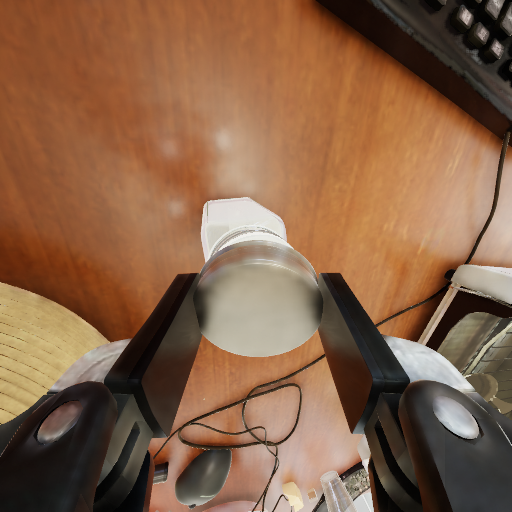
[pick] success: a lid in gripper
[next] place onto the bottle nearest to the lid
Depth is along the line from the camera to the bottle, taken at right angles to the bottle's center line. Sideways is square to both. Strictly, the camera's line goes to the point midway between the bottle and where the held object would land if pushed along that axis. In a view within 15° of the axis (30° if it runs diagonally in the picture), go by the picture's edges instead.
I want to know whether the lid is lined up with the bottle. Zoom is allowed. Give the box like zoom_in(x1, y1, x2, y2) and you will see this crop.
zoom_in(140, 160, 350, 370)
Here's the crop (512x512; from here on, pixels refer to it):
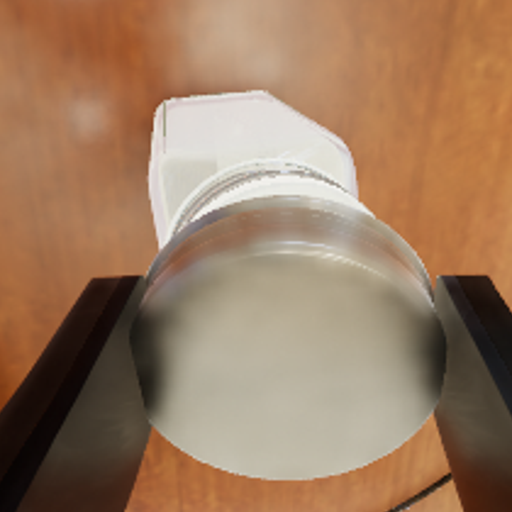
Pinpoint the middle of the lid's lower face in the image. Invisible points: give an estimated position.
(286, 324)
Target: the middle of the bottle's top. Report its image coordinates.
(287, 298)
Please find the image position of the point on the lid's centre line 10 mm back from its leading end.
(286, 372)
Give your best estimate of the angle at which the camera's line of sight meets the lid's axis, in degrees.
40°
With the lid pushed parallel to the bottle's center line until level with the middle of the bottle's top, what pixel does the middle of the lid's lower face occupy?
(277, 302)
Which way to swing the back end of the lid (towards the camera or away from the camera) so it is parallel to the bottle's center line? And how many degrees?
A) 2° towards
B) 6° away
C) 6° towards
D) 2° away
A
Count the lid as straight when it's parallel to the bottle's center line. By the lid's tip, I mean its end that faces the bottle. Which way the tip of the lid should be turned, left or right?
It should be turned to the left.
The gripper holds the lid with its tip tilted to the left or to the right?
The tip is tilted to the right.
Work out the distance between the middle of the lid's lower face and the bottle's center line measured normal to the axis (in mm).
2 mm
